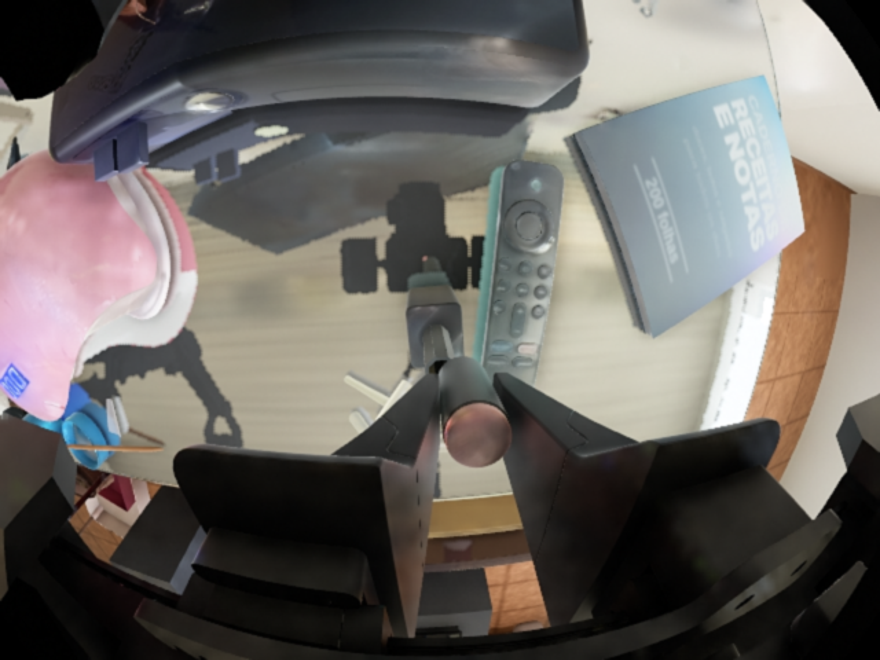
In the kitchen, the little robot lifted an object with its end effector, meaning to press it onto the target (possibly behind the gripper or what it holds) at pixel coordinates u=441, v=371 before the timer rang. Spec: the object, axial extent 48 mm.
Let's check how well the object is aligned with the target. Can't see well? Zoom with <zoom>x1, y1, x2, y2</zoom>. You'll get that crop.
<zoom>360, 290, 530, 460</zoom>
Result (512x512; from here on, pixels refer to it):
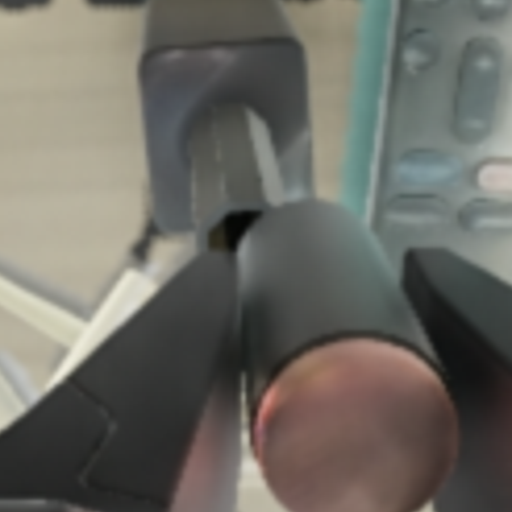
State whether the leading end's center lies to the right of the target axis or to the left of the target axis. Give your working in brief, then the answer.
Leading end at [308, 270], target at [245, 245]
Gap along the axis ≈ 11.7 mm
Pushed straight on, it lands at [297, 229]
Its miss has a component of 54.3 px right
Scale that way ≈ 8.03 px/mm
Offset = 54.3 / 8.03 = 6.8 mm
Final answer: Right
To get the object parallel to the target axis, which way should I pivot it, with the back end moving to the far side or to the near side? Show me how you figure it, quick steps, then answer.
If it were straight, the object would be seen about 27° from end-on
It's seen about 18° from end-on
Its back end leans 27 - 18 = 9° to the near side, so its leading end points to the far side
Final answer: Far side
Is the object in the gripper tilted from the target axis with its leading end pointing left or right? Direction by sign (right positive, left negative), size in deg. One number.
0
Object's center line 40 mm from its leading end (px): [349, 413]
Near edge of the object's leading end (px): [294, 200]
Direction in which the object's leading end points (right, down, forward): [-0.02, -0.16, 0.99]
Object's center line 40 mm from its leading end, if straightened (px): [366, 480]
